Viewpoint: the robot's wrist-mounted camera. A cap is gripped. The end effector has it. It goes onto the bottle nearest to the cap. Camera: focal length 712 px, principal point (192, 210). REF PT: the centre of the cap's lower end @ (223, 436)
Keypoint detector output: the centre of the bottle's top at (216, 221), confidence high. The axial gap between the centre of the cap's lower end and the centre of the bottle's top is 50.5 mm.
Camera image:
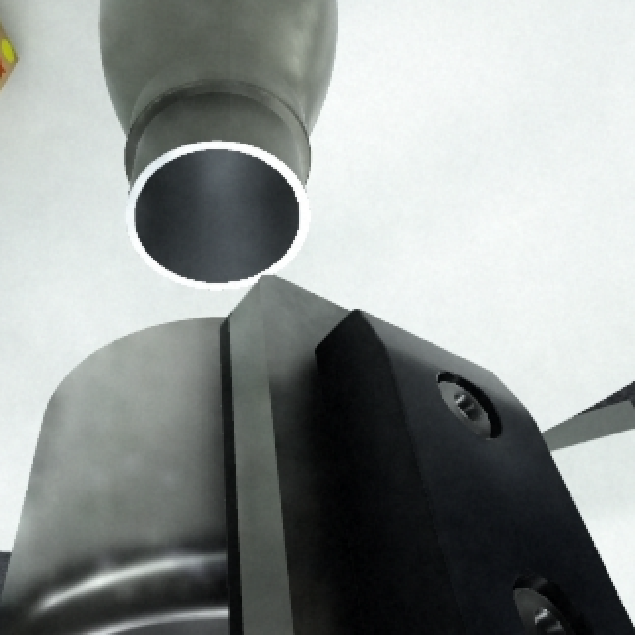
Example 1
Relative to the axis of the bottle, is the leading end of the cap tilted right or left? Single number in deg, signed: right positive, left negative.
-0.8

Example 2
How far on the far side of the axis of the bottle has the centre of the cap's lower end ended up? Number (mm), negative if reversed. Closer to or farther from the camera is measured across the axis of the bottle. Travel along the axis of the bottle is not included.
-8.0

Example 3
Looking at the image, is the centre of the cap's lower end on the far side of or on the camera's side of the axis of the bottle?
Camera's side

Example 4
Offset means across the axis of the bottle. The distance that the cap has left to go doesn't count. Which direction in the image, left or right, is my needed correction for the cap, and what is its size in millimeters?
Left, 0.9 mm

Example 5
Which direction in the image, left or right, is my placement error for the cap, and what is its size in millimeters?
Right, 0.9 mm

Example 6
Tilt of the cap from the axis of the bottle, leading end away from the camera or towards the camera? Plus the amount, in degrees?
Away, 0.3 degrees

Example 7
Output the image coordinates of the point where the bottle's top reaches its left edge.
(124, 221)

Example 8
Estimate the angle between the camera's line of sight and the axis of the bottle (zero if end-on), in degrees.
36.7 degrees

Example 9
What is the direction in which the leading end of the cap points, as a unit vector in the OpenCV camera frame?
[0.02, -0.58, 0.81]

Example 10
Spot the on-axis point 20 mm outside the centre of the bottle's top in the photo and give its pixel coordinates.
(216, 299)

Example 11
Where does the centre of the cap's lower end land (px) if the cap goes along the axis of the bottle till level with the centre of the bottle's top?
(222, 182)
